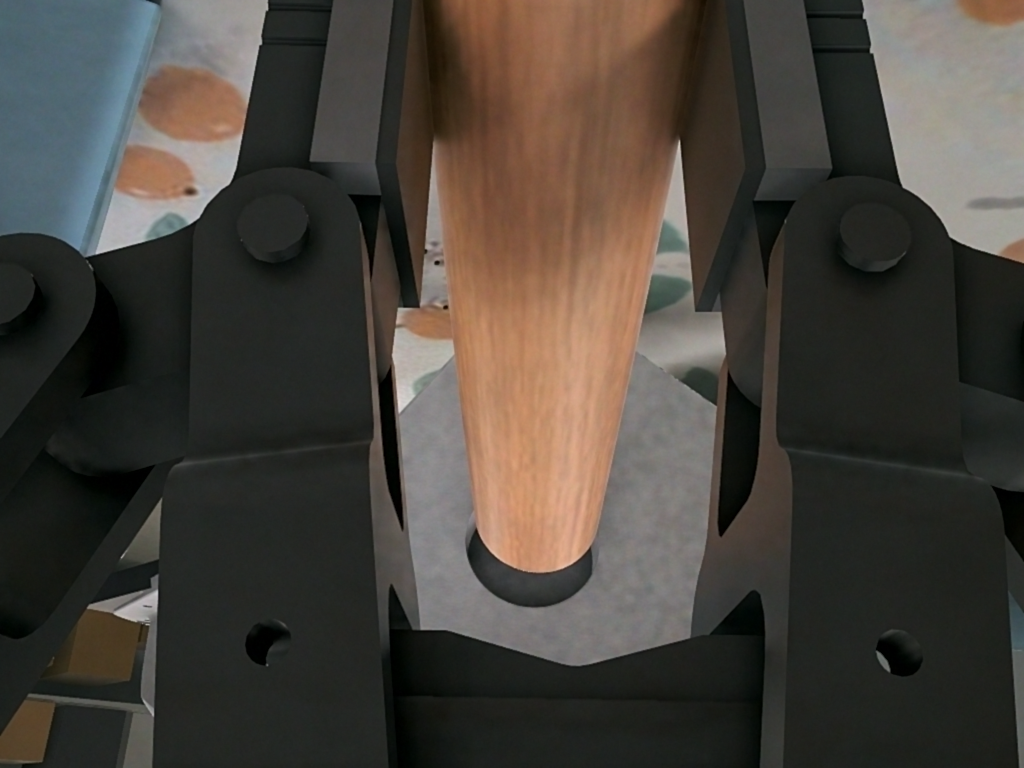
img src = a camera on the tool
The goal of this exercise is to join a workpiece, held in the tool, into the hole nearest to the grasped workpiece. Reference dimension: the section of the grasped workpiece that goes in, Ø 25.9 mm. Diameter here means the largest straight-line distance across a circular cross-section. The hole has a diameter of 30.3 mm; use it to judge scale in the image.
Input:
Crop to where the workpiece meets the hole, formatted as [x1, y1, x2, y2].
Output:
[290, 258, 800, 768]
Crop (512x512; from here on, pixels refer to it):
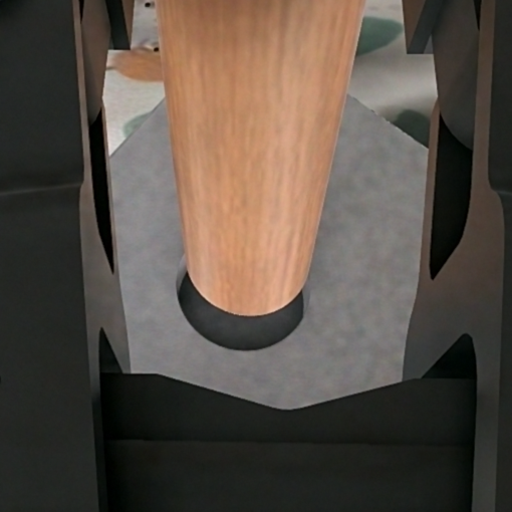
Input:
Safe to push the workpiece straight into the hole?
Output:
Not yet. Tilt the workpiece's tail end 2 degrees right and 7 degrees towards the camera, pivoting on its leading end. Then slide it straight in.
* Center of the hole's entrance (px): [243, 283]
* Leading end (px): [247, 257]
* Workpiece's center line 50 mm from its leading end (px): [254, 130]
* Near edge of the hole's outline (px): [233, 351]
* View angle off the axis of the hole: 16 degrees
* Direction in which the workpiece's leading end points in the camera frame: [0.00, 0.53, 0.85]
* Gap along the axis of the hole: 21.1 mm
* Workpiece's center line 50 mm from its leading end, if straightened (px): [261, 164]
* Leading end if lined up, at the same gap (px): [247, 256]
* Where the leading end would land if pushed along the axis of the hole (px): [243, 284]
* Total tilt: 7 degrees
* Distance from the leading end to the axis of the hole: 0.2 mm
